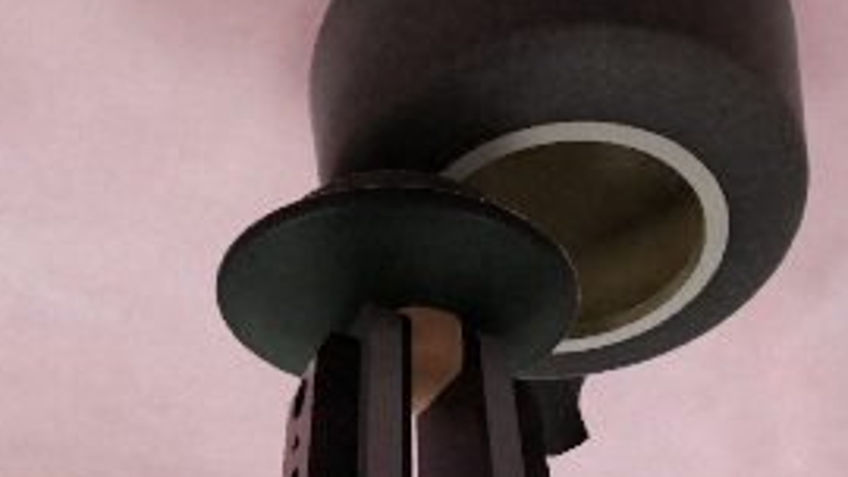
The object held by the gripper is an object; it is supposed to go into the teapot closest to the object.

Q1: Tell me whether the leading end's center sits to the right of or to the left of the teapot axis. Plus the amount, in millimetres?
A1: Left, 29 mm
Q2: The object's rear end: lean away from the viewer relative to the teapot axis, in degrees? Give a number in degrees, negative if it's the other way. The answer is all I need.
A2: 9
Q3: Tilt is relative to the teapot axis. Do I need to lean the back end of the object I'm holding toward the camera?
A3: Yes.
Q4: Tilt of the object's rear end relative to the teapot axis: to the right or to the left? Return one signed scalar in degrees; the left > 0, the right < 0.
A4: 1
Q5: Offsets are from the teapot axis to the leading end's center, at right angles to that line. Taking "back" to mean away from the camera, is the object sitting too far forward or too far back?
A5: too far forward
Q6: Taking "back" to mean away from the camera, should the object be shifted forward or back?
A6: back
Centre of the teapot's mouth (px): x=561, y=253
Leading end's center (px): x=398, y=250
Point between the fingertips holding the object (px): x=413, y=388
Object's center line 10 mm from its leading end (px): x=396, y=298
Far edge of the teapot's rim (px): x=556, y=342
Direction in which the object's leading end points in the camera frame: [0.04, -0.88, 0.48]
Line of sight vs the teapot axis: 46°
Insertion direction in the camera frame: [0.03, -0.79, 0.61]
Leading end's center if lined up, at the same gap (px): x=564, y=277
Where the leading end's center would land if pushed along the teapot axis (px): x=399, y=226
